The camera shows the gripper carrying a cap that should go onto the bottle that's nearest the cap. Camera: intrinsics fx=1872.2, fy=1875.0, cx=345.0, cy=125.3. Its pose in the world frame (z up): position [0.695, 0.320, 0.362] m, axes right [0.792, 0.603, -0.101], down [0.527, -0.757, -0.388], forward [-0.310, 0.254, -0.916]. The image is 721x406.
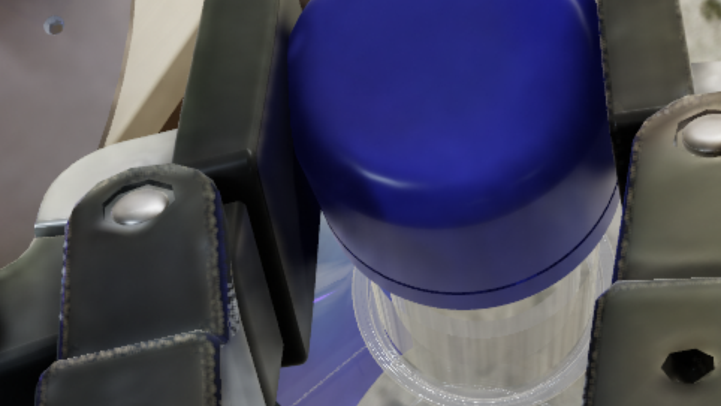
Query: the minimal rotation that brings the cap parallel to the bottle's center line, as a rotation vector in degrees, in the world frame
[2, 7, 0]
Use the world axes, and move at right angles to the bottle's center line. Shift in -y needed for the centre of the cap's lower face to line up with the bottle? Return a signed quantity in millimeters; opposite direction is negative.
0.0
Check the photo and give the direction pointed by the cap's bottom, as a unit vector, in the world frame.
[0.13, -0.03, -0.99]
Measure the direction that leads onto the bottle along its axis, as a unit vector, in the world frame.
[0.00, 0.00, -1.00]
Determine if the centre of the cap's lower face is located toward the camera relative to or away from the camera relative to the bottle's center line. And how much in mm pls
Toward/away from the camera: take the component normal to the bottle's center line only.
away, 0.3 mm
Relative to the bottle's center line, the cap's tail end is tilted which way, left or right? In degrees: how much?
left, 4 degrees
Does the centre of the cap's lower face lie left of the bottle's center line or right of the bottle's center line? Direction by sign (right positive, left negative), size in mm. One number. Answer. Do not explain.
-0.3
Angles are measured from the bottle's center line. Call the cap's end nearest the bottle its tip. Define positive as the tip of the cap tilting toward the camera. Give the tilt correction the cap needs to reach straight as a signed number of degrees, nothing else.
-6
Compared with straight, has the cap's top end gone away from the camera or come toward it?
Away
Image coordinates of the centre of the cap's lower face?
[471, 169]
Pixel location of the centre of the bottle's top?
[479, 222]
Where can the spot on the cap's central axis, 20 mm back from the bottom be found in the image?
[442, 67]
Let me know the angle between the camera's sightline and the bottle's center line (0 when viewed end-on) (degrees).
20 degrees
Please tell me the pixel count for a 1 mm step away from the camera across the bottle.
9.0
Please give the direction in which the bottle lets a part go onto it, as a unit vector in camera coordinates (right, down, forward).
[0.10, 0.39, 0.92]
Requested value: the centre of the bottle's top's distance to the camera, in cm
19.7 cm
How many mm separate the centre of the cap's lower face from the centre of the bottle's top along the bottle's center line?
14.4 mm
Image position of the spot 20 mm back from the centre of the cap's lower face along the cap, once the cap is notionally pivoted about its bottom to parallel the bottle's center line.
[462, 86]
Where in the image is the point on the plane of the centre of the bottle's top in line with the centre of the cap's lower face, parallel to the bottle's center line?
[476, 220]
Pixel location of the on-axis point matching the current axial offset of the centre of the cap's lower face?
[474, 172]
